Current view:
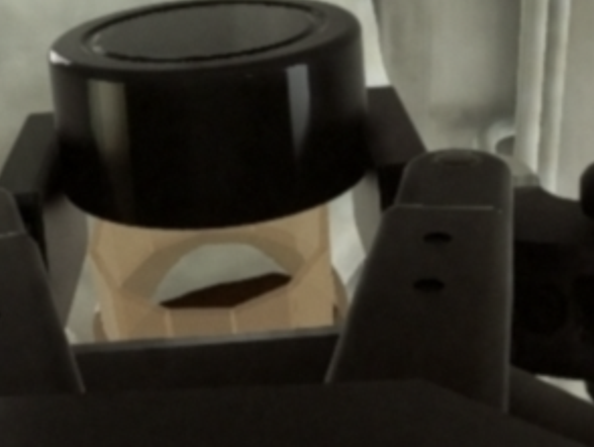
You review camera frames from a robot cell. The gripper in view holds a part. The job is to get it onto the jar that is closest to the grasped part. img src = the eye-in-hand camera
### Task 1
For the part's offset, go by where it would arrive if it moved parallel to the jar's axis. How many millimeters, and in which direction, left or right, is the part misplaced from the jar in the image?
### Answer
1.9 mm, right

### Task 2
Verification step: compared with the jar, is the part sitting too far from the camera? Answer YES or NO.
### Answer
NO

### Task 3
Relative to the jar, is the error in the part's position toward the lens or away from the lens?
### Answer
Toward the lens

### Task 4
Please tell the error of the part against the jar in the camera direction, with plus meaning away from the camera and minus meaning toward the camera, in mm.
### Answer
-7.6 mm

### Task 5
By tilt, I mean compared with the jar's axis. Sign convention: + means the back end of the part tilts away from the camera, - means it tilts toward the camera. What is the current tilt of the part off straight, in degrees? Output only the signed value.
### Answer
+17.4
